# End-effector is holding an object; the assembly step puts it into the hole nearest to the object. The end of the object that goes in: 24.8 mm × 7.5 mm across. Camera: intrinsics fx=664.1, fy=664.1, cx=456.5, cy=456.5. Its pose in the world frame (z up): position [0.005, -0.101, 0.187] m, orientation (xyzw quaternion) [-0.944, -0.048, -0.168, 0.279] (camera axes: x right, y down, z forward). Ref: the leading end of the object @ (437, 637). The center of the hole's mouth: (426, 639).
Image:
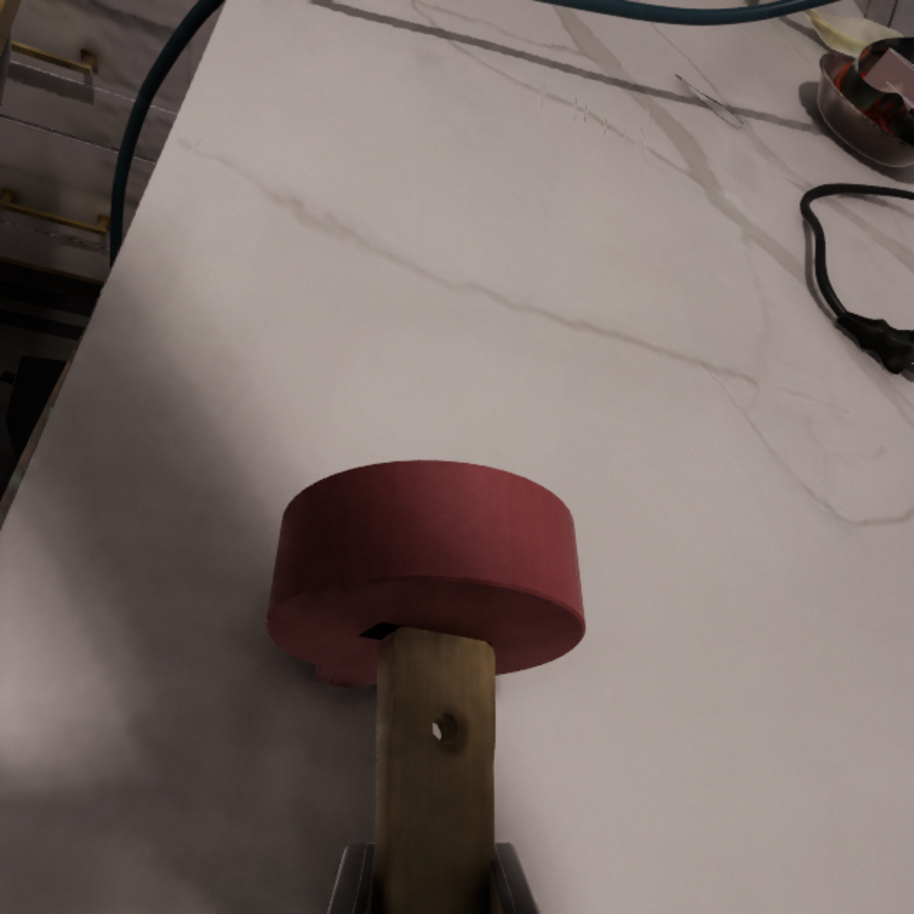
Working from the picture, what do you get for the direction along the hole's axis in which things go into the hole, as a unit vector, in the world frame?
[0.00, 1.00, 0.00]

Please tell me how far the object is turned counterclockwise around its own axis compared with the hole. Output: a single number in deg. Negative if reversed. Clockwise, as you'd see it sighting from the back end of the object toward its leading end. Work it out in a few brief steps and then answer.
Across its leading end, its midline runs from (387, 629) to (483, 645)
Matched to the hole, that would run from (389, 628) to (482, 646)
So it's rolled about 4° counterclockwise
=> +4

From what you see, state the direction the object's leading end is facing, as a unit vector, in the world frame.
[-0.01, 1.00, -0.02]

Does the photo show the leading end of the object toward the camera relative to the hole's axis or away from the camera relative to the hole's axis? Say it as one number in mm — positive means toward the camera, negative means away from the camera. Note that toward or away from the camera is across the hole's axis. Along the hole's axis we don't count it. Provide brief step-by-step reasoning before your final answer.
Leading end at (437, 637), hole at (426, 639)
Gap along the axis ≈ 0.3 mm
Pushed straight in, it lands at (437, 636)
Its miss has a component of 4.0 px toward the camera
Scale that way ≈ 1.43 px/mm
Offset = 4.0 / 1.43 = 2.8 mm
=> +2.8

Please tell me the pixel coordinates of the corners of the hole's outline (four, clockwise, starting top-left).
(357, 636), (380, 621), (494, 643), (466, 656)

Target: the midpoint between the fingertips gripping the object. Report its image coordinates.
(428, 894)

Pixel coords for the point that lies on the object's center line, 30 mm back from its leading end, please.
(437, 790)

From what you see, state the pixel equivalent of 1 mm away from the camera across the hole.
1.4

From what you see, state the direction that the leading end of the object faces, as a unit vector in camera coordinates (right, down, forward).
[-0.02, -0.83, 0.56]

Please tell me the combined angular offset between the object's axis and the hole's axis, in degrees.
1°
